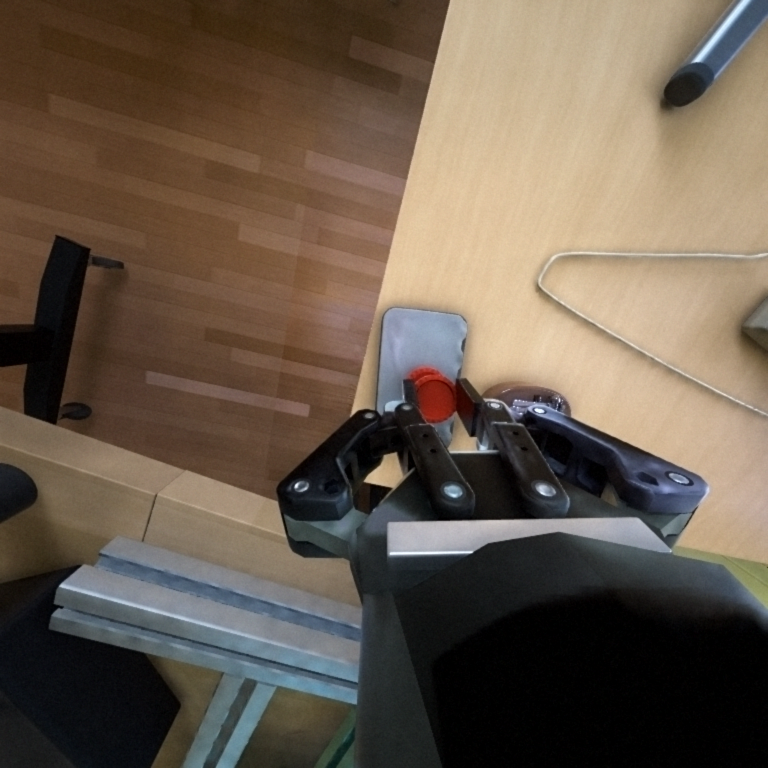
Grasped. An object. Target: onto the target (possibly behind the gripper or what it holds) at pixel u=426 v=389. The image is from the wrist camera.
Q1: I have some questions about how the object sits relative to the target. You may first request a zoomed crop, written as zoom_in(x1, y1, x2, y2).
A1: zoom_in(390, 350, 490, 450)
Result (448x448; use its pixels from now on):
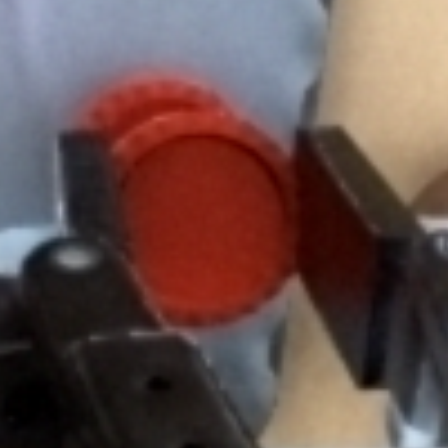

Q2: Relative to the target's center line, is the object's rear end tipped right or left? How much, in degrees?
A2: Left, 3.1°

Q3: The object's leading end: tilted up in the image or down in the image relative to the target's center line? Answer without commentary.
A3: Down
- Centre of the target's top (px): [161, 176]
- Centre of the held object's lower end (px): [192, 215]
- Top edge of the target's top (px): [165, 80]
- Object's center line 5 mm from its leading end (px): [198, 220]
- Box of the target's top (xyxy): [66, 81, 256, 268]
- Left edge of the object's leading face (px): [86, 215]
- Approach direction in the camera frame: [-0.04, -0.23, 0.97]
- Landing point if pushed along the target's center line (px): [168, 184]
